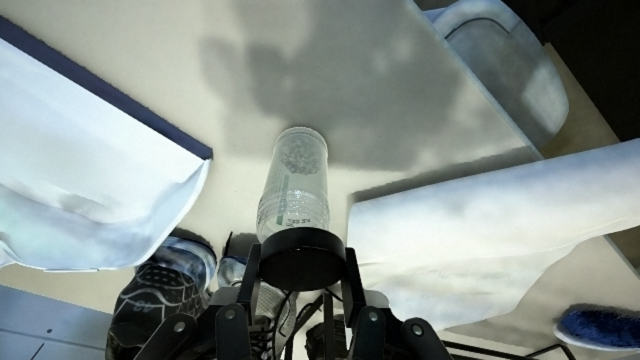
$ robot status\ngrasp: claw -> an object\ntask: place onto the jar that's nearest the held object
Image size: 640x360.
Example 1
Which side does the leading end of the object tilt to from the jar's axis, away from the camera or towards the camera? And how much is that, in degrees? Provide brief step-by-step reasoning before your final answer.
If it were straight, the object would be seen about 54° from end-on
It's seen about 58° from end-on
Its back end leans 58 - 54 = 4° away from the camera, so its leading end points towards the camera
So: 4° towards

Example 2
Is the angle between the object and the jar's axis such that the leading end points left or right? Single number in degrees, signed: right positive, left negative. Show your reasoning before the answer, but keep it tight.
Leading end at (303, 252)
10 mm back along its center line: (303, 267)
If it were straight, that would be at (302, 267)
The difference has a component of 1.0 px right
At about 1.77 px/mm, that's 1.0 / 1.77 = 0.6 mm
Its back end leans asin(0.6 / 10) = 3° that way, so its leading end points left
So: -3

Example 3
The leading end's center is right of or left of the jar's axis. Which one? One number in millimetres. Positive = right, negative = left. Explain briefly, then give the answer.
Leading end at (303, 252), jar at (291, 236)
Gap along the axis ≈ 8.5 mm
Pushed straight on, it lands at (303, 240)
Its miss has a component of 12.4 px right
Scale that way ≈ 1.63 px/mm
Offset = 12.4 / 1.63 = 7.6 mm
So: 7.6

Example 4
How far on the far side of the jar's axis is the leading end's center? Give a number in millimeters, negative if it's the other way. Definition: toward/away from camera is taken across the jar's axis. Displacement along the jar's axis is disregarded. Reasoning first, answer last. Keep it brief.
Leading end at (303, 252), jar at (291, 236)
Gap along the axis ≈ 8.5 mm
Pushed straight on, it lands at (303, 240)
Its miss has a component of 3.1 px away from the camera
Scale that way ≈ 1.04 px/mm
Offset = 3.1 / 1.04 = 3.0 mm
So: 3.0
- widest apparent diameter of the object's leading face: 85 px
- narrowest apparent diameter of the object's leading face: 46 px
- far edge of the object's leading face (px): (300, 272)
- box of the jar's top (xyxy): [256, 211, 326, 257]
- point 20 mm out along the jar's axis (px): (288, 265)
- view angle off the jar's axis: 51°
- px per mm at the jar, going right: 1.6
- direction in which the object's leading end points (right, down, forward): [-0.05, -0.68, 0.73]
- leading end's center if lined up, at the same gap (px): (290, 248)
